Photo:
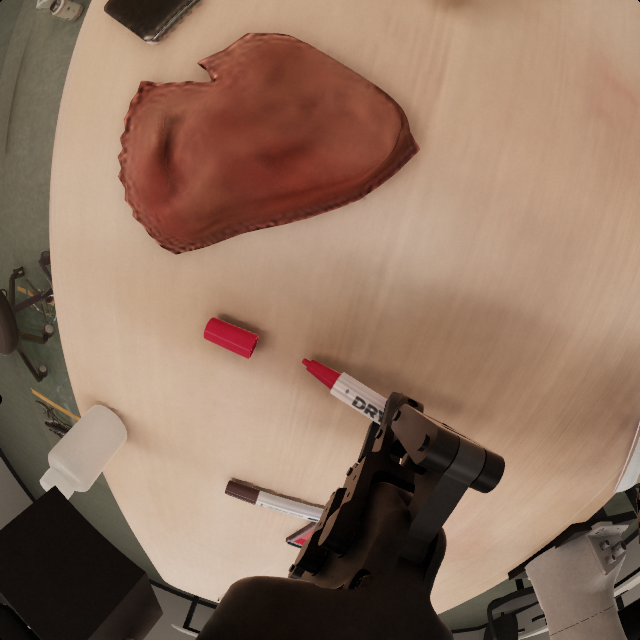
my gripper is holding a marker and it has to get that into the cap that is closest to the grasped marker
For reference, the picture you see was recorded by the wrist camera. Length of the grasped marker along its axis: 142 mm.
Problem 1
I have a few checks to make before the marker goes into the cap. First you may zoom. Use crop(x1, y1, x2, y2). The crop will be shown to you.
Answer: crop(220, 270, 360, 410)
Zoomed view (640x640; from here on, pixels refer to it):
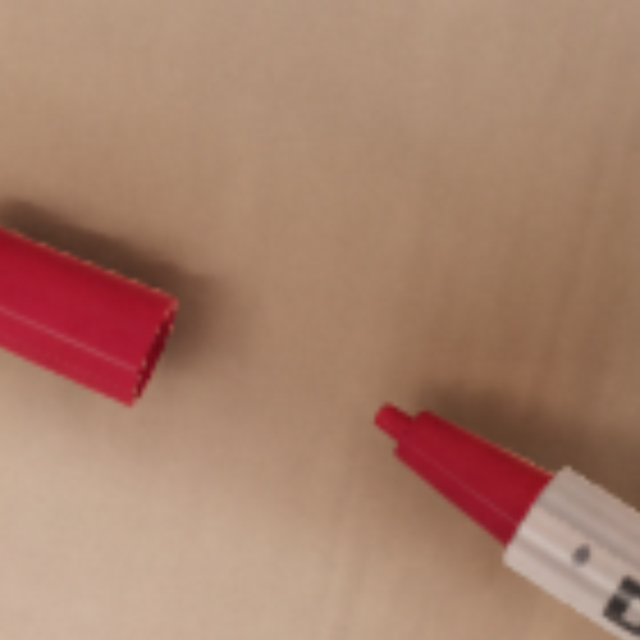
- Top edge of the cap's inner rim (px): [174, 305]
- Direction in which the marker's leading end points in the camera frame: [-0.82, -0.50, 0.28]

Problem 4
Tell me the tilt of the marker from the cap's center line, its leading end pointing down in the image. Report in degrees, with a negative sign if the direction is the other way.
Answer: -12

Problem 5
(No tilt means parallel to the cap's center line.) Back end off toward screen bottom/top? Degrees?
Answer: Toward screen bottom, 12°
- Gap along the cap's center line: 32.1 mm

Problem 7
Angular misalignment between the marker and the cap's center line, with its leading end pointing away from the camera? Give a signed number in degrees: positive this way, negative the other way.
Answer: 17

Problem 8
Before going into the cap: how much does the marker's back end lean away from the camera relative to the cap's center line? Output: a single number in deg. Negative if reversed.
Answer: -17
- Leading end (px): [380, 413]
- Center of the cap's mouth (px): [154, 353]
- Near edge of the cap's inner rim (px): [149, 351]
